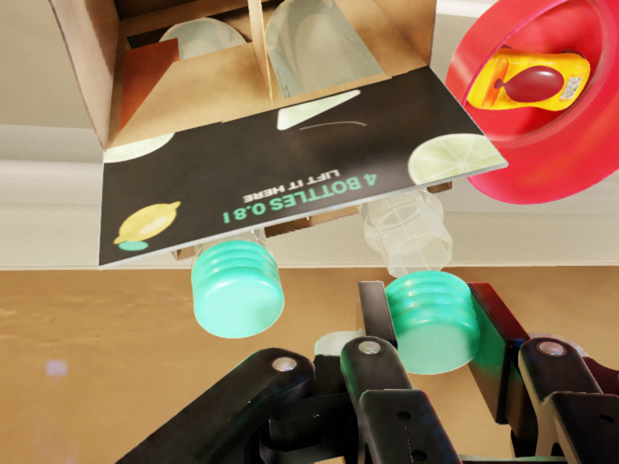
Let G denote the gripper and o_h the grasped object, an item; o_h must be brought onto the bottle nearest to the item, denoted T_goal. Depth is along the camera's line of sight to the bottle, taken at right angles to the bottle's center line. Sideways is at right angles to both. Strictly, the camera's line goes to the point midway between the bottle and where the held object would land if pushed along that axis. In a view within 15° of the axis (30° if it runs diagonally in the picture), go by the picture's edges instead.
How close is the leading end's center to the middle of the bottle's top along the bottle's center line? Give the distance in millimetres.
12.2 mm
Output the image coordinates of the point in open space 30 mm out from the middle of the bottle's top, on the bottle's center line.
(460, 337)
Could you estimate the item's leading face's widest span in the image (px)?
94 px
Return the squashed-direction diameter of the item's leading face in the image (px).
58 px
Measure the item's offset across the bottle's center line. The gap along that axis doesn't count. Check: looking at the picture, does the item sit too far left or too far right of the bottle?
Too far left
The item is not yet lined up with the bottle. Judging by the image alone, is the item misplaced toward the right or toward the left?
Toward the left
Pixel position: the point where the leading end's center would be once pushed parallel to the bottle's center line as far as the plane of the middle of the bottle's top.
(409, 269)
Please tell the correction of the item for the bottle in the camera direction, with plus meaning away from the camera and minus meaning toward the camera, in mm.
-2.8 mm
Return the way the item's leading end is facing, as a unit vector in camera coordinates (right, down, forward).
[0.01, -0.70, 0.72]
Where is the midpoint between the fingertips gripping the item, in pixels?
(422, 312)
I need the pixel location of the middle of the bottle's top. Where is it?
(420, 257)
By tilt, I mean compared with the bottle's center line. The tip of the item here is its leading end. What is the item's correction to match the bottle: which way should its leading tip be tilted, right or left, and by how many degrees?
Left, 12 degrees
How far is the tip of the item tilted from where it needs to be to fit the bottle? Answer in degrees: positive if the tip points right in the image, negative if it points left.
+12°
